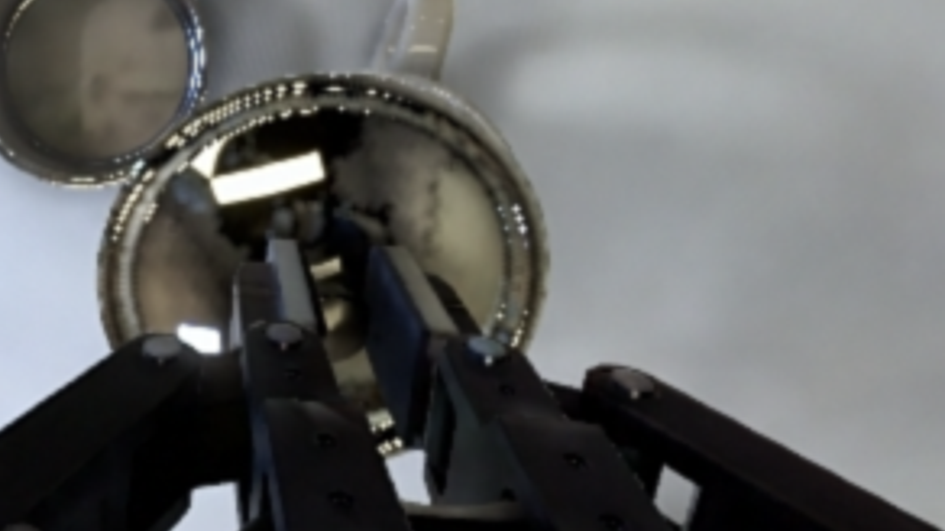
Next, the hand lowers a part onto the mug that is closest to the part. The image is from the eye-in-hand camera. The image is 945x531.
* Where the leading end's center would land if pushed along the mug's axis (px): (309, 251)
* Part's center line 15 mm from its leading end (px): (328, 320)
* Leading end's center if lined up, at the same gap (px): (402, 237)
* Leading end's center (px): (317, 282)
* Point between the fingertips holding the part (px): (329, 286)
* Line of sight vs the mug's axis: 9 deg

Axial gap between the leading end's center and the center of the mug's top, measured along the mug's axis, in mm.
Hard to tell from nearly end-on: roughly 45 to 69 mm. A side view would settle it.

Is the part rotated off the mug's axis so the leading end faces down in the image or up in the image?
Up

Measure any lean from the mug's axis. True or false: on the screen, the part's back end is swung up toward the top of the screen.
False

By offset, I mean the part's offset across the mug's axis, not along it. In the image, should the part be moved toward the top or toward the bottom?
Top

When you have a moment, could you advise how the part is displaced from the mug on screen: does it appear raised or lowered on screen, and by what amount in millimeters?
Lowered, 10.3 mm
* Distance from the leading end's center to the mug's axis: 21.0 mm
